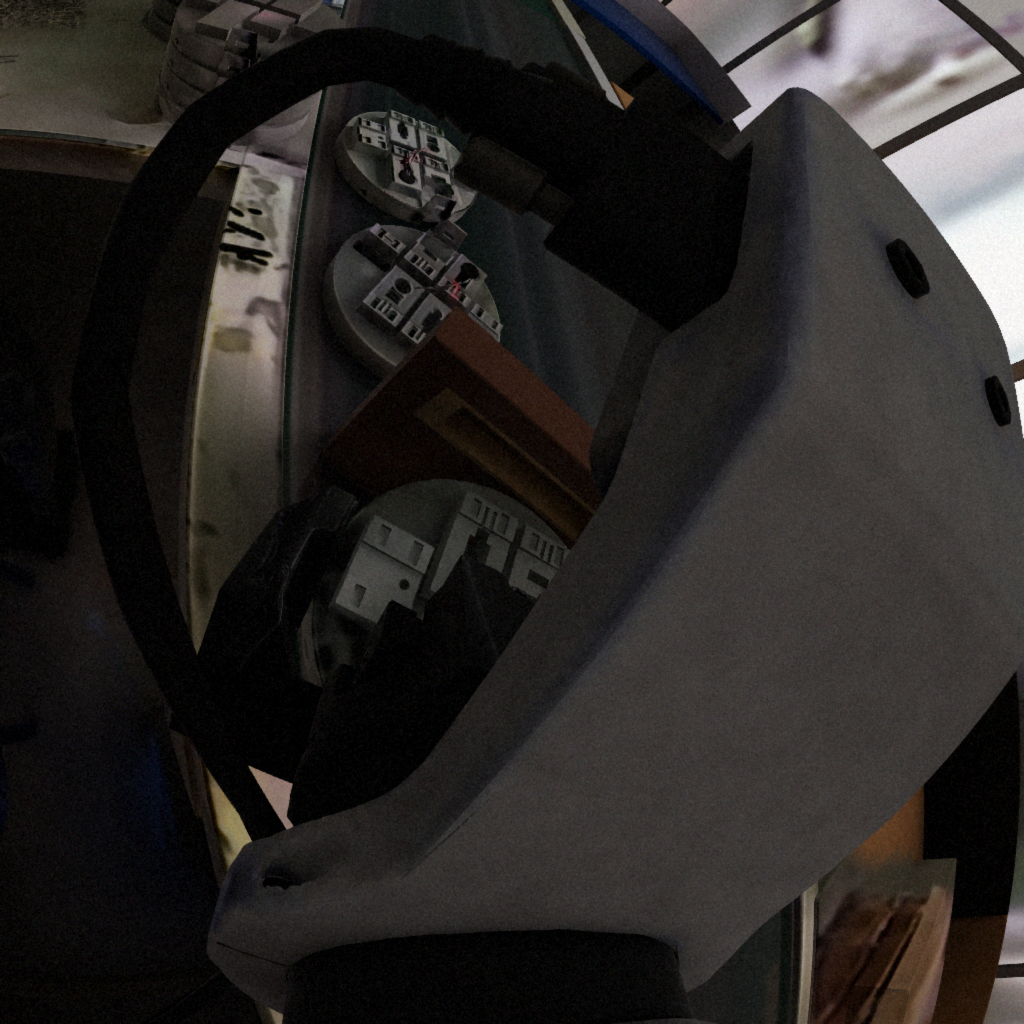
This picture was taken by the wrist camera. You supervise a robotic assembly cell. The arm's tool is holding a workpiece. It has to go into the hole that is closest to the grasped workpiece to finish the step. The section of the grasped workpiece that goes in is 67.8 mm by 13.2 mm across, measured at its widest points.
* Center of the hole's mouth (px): (525, 478)
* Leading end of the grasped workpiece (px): (508, 507)
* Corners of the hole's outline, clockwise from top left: (434, 426), (462, 404), (609, 528), (576, 539)
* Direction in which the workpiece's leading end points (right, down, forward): [0.24, -0.79, 0.57]
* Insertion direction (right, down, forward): [0.31, -0.78, 0.54]
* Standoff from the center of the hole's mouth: 4.2 mm
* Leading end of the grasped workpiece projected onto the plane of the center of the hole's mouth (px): (511, 498)
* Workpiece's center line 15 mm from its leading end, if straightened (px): (495, 539)
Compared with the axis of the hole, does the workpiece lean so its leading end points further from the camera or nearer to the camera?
Further
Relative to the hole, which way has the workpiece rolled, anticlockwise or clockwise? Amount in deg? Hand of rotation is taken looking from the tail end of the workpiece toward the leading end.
7° anticlockwise
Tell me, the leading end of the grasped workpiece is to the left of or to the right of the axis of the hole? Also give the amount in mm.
2.1 mm left
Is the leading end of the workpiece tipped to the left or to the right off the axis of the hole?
Left
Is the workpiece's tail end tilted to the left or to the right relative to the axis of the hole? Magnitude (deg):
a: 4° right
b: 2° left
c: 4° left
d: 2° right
a
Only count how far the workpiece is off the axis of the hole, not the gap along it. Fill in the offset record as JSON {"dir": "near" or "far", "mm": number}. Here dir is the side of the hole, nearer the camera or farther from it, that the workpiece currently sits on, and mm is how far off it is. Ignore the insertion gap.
{"dir": "far", "mm": 14.8}
